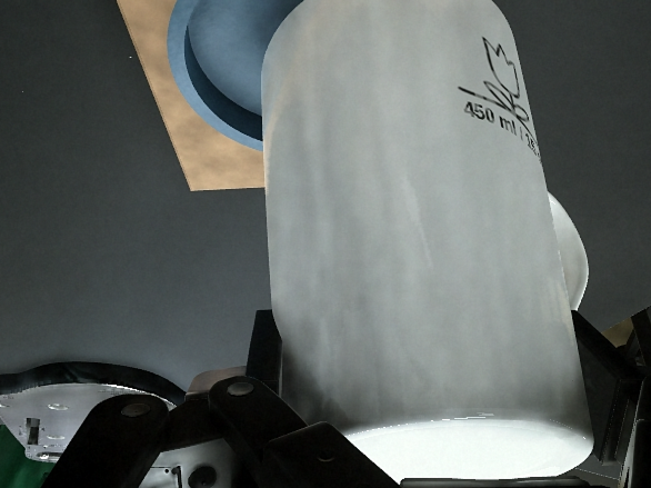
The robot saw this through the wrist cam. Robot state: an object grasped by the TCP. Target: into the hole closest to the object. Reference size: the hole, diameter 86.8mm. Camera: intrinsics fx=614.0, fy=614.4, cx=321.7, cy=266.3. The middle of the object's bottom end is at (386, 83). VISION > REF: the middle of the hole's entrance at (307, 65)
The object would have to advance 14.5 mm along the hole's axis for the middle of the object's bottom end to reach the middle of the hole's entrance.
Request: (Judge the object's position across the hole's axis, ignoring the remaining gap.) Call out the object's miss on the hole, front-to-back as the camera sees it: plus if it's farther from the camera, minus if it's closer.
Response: -2.6 mm
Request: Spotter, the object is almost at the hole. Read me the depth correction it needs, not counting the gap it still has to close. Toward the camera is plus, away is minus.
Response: -2.6 mm
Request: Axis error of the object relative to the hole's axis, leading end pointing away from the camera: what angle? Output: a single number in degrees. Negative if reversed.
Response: +1
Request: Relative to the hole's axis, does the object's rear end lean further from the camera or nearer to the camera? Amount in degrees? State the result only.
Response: nearer, 1 degree
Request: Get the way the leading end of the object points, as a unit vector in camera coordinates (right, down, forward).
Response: [-0.03, -0.84, 0.54]
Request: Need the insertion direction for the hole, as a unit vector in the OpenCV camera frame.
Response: [-0.01, -0.85, 0.52]
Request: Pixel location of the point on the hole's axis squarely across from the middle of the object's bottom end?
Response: (308, 94)
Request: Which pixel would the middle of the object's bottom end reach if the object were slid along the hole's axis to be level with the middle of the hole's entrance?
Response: (383, 54)
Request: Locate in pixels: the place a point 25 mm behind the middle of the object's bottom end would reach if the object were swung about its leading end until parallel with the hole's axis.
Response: (392, 138)
